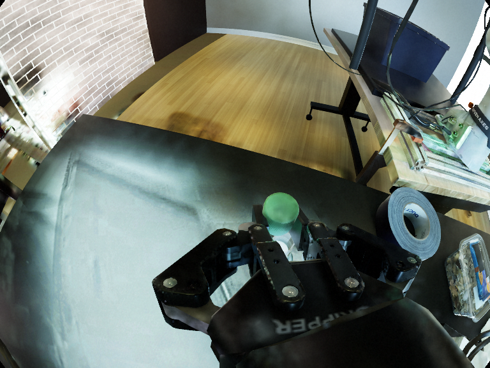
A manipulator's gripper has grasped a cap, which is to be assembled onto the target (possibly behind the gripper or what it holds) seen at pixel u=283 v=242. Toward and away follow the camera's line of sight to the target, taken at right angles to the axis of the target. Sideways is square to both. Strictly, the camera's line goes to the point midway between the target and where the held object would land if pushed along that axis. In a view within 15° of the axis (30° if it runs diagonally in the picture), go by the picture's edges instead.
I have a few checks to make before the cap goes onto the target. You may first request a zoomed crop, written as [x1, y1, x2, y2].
[230, 180, 330, 280]
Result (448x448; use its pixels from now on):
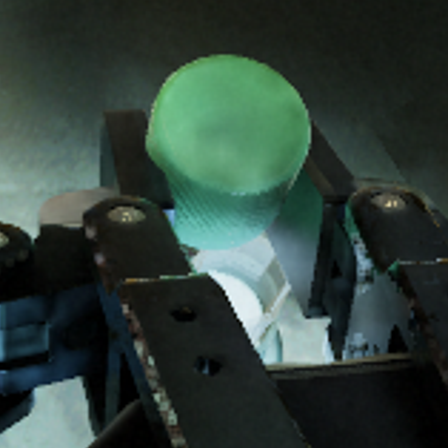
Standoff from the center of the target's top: 2.17 cm
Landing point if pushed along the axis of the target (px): [193, 228]
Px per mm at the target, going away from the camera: 4.9
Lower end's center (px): [210, 184]
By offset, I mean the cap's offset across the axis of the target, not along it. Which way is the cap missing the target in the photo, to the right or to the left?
It's missing it to the left.
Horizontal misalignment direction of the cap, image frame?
left
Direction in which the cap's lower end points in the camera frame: [-0.03, 0.58, 0.81]
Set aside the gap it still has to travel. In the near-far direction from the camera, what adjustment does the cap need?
Move it nearer the camera.
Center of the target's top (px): [240, 278]
